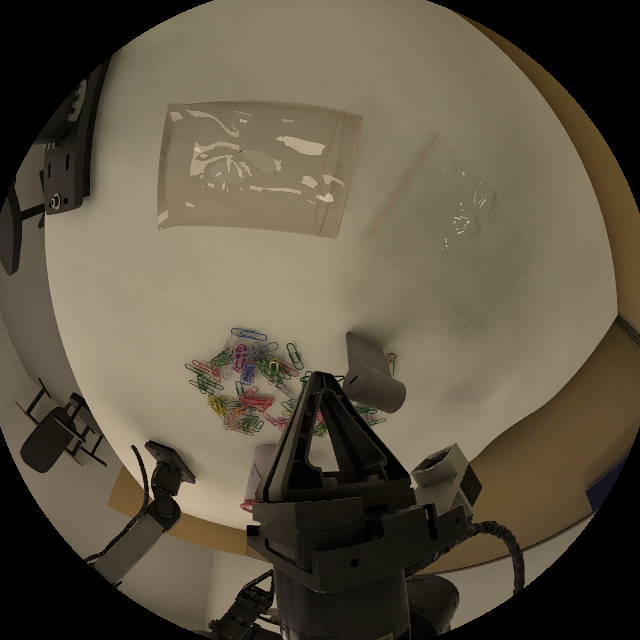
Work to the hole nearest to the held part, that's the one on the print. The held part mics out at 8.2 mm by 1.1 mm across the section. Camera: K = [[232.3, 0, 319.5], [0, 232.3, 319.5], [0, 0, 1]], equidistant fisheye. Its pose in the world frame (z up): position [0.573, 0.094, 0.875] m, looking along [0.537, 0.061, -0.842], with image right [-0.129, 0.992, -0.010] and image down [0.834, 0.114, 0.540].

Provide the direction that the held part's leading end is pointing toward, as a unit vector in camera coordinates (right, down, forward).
[0.86, 0.11, 0.50]

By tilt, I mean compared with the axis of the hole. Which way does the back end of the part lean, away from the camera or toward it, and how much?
Toward the camera, 11.5 degrees.

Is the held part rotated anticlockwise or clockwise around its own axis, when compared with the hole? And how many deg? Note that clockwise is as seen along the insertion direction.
Can't tell exactly from this view: probably between 29.0 deg clockwise and 7.0 deg anticlockwise. I'd look again from closer, or from another side.

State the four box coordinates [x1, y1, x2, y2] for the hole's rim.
[348, 374, 357, 385]

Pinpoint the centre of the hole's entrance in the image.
(353, 380)

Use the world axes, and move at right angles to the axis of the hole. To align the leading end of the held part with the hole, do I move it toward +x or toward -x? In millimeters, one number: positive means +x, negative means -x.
-4.9

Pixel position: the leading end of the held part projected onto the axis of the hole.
(349, 378)

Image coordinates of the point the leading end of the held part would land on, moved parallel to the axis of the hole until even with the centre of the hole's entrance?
(347, 380)

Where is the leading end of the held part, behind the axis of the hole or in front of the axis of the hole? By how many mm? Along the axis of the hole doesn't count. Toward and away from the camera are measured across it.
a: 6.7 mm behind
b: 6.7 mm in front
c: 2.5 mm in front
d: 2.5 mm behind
a

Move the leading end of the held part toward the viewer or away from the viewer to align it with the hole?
toward

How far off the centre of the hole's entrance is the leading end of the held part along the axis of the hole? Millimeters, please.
3.1 mm

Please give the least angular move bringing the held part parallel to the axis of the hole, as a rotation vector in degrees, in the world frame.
[20, -9, -9]

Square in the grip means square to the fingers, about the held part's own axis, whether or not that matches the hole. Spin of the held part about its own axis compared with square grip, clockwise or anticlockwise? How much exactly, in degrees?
Hard to tell from this view: probably between 8.0 deg clockwise and 28.0 deg anticlockwise. A closer look or another angle would help.

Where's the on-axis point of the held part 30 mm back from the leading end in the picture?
(301, 379)

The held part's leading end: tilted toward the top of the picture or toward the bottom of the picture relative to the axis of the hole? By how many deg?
up, 20.2 deg

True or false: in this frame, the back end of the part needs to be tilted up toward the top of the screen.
True

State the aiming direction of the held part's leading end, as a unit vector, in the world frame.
[0.25, 0.90, -0.36]

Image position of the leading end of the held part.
(343, 378)

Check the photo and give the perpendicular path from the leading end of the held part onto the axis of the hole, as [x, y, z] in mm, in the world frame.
[-4.9, 2.2, 4.3]
